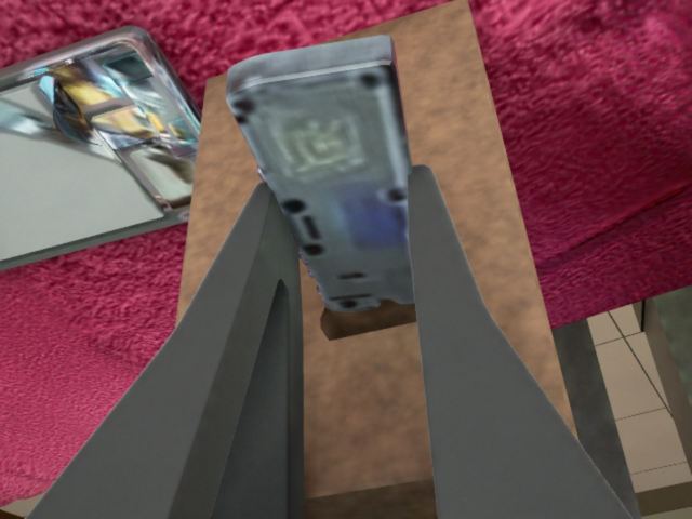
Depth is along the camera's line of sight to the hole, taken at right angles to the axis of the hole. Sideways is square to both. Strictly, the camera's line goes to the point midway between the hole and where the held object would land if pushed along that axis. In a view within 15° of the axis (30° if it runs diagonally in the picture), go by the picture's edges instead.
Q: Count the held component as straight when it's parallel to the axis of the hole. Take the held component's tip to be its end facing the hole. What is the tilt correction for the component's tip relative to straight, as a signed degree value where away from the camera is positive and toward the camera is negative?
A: -9.8°
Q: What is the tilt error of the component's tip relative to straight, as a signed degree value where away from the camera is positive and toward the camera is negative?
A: +9.8°
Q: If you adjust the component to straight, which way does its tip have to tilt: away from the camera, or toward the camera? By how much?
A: Toward the camera, 9.8 degrees
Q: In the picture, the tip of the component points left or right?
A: left
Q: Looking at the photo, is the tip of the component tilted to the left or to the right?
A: To the left.
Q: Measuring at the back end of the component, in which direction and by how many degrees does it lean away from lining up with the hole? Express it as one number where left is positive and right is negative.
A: -4.7°
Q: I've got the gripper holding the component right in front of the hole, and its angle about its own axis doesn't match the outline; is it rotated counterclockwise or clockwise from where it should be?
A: It's rotated 3.4° clockwise from where it should be.
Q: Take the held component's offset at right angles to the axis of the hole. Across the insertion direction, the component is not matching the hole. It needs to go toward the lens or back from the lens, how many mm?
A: Toward the lens, 2.0 mm.
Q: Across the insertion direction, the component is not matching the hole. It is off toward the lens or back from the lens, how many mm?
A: Back from the lens, 2.0 mm.
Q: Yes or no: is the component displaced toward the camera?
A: No
